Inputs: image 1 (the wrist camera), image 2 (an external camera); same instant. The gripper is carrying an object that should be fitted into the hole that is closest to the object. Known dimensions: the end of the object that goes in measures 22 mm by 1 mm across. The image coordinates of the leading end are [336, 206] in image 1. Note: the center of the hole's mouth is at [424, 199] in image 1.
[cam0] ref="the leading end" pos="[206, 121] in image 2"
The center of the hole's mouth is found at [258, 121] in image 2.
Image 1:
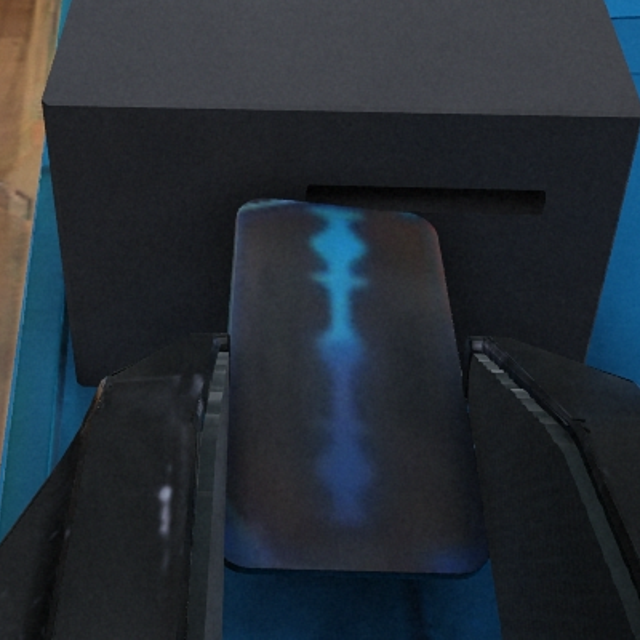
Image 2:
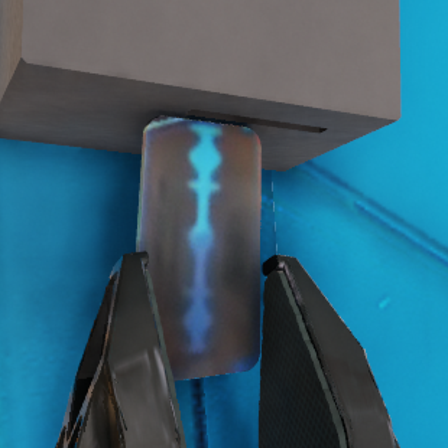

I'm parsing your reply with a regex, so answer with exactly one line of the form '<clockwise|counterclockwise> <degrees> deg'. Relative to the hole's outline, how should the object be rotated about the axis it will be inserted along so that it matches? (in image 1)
counterclockwise 7.8 deg

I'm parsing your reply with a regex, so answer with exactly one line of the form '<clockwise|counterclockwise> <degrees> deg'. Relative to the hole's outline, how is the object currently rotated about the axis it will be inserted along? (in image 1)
clockwise 7.8 deg

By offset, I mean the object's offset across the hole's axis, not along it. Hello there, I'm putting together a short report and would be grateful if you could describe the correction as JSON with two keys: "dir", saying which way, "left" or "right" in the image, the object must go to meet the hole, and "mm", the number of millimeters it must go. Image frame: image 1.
{"dir": "right", "mm": 9}

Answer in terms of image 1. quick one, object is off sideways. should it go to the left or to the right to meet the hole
to the right

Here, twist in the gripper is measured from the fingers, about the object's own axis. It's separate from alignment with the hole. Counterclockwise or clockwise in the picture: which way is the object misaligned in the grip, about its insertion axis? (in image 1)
clockwise

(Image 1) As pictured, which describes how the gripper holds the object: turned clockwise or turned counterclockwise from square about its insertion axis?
It's held turned clockwise from square.

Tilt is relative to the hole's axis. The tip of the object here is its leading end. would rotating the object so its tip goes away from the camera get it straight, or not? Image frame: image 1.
yes
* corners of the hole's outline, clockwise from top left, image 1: [306, 184], [547, 190], [542, 215], [305, 208]
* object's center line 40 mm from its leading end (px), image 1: [348, 568]
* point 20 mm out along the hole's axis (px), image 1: [439, 340]
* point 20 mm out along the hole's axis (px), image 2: [257, 244]
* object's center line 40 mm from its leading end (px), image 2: [194, 375]
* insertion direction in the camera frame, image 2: [0.01, -0.99, 0.12]
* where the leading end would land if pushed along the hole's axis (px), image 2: [206, 115]
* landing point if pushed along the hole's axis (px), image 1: [336, 200]
